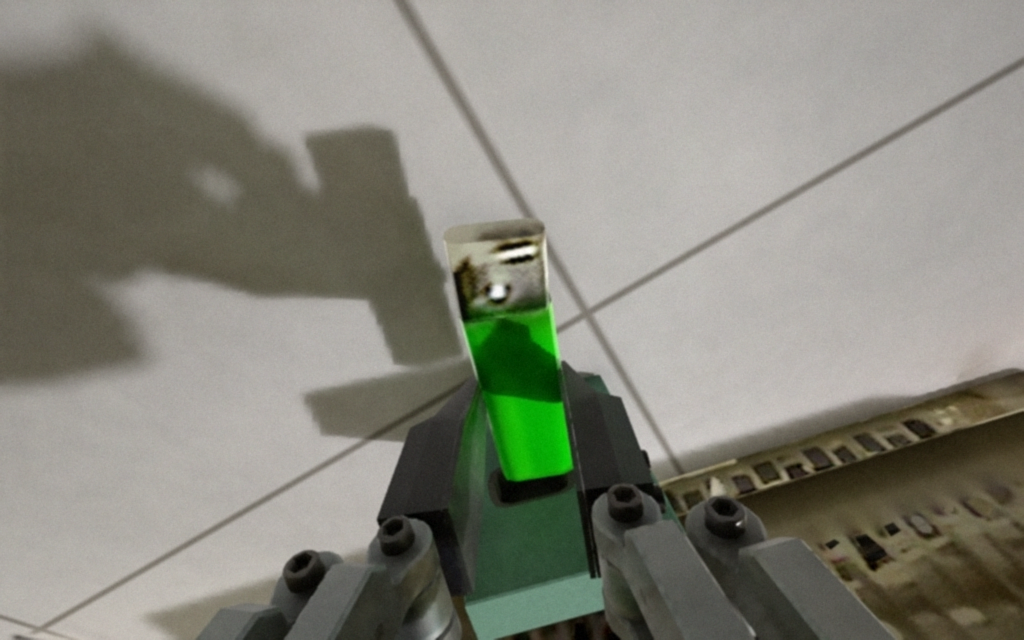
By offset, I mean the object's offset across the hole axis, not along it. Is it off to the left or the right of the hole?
right
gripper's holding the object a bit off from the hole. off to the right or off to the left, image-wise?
to the right
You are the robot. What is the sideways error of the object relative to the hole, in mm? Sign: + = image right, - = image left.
+3.3 mm
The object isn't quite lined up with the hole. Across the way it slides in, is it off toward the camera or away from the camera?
toward
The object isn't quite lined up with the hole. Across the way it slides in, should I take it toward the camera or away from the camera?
away
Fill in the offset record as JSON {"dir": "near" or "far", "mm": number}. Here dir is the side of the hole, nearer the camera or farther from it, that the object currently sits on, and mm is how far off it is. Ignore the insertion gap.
{"dir": "near", "mm": 3.2}
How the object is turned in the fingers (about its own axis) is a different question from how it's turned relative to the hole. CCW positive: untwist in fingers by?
-3°
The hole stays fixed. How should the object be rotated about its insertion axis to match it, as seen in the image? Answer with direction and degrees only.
counterclockwise 7 degrees
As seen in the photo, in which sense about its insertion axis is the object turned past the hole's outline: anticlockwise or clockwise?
clockwise
